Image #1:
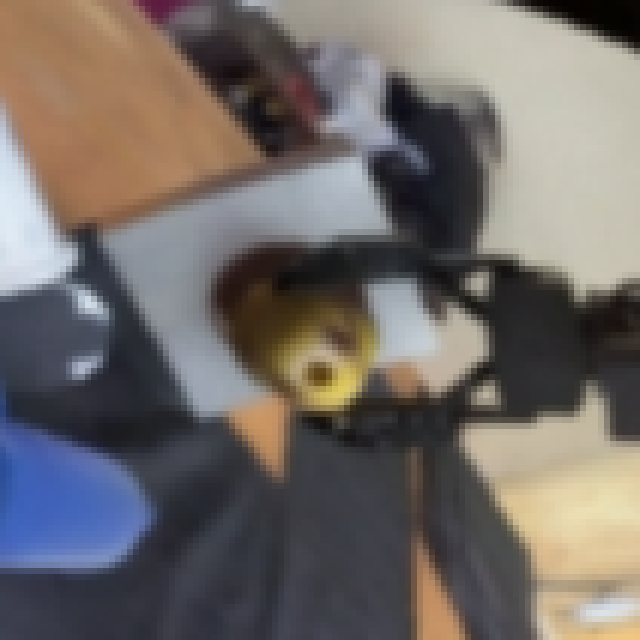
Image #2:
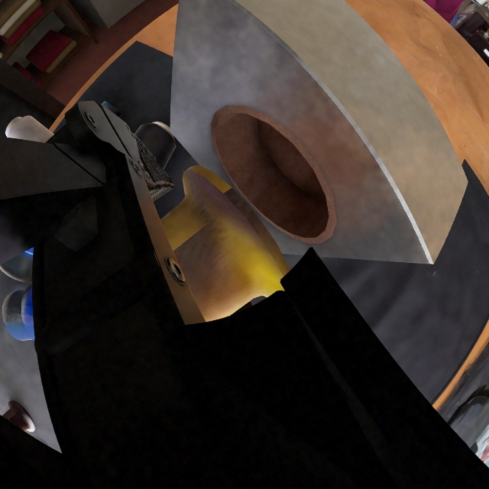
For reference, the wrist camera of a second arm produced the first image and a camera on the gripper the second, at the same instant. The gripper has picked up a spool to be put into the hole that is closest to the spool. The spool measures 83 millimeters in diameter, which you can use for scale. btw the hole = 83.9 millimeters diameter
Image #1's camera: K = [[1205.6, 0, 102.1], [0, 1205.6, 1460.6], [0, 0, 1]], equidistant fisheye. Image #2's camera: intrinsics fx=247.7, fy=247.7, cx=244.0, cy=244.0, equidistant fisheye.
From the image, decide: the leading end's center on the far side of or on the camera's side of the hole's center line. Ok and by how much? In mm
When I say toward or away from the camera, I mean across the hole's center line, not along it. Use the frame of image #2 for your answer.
Camera's side, 0.4 mm
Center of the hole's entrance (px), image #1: (289,306)
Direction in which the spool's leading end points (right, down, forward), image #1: [0.05, -0.92, 0.39]
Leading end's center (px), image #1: (304,337)
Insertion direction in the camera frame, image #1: [0.03, -0.95, 0.31]
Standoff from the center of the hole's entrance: 33.2 mm
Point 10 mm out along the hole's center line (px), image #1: (290,310)
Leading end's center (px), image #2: (236,235)
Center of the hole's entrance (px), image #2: (265,180)
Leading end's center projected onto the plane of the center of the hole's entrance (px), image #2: (280,196)
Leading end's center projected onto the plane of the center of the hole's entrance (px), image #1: (299,321)
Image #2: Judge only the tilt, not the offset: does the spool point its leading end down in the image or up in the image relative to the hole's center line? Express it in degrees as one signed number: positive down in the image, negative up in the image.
+4
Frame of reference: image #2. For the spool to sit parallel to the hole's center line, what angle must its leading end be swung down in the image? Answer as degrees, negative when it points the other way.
-4
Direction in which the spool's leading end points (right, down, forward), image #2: [0.76, -0.60, 0.24]
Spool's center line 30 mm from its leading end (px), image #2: (190,272)
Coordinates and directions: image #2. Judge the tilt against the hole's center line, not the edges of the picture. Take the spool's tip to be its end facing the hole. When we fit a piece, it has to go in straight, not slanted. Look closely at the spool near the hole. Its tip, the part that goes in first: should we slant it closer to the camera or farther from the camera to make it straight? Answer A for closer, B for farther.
A
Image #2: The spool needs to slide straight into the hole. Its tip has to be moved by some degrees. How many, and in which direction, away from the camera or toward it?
2 degrees, toward the camera.
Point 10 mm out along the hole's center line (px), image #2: (253,191)
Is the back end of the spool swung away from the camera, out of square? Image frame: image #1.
No
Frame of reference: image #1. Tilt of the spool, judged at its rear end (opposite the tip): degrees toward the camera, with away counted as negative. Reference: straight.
5°
